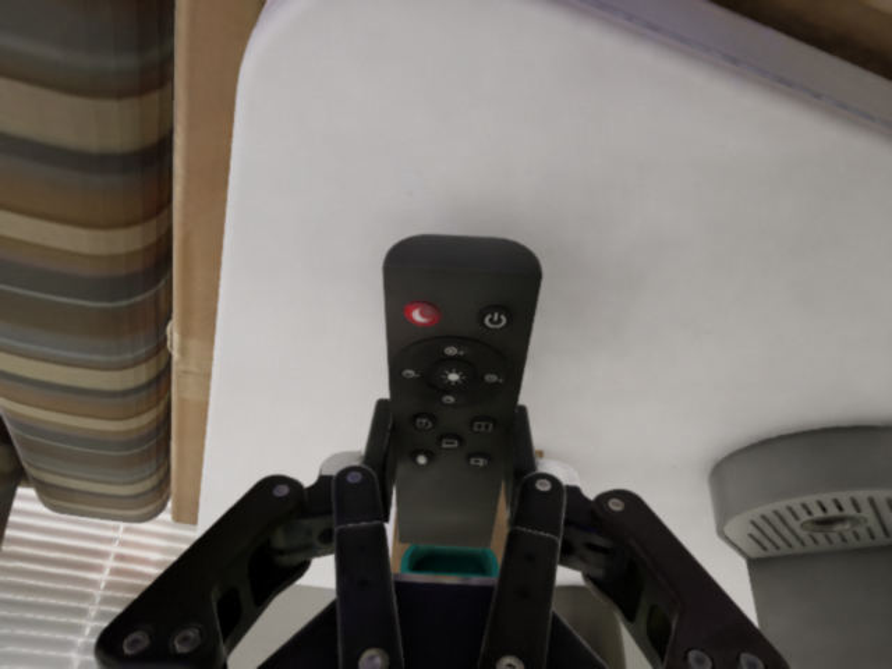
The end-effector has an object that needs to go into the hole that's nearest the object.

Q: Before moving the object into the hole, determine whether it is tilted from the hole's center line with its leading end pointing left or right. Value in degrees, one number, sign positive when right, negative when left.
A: -1

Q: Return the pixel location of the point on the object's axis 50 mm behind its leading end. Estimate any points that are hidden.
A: [449, 468]

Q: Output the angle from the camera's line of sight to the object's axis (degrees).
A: 25°

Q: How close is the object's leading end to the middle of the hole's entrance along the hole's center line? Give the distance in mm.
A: Hard to tell when looking along the axis: probably 24 to 55 mm. A look from the side would help.

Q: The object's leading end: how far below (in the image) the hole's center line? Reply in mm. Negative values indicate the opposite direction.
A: -2

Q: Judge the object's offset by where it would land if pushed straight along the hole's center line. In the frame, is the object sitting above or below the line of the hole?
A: Above

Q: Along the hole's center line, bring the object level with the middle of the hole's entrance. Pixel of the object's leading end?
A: [444, 552]

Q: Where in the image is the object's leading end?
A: [445, 531]

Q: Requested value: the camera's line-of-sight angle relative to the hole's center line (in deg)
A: 14°

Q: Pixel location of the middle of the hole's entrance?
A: [450, 556]

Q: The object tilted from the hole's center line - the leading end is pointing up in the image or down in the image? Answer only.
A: Down

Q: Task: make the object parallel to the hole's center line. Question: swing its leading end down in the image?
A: No

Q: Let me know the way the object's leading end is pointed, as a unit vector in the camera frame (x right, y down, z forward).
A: [-0.03, 0.68, 0.73]

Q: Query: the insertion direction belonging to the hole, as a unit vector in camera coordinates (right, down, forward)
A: [-0.02, 0.55, 0.83]
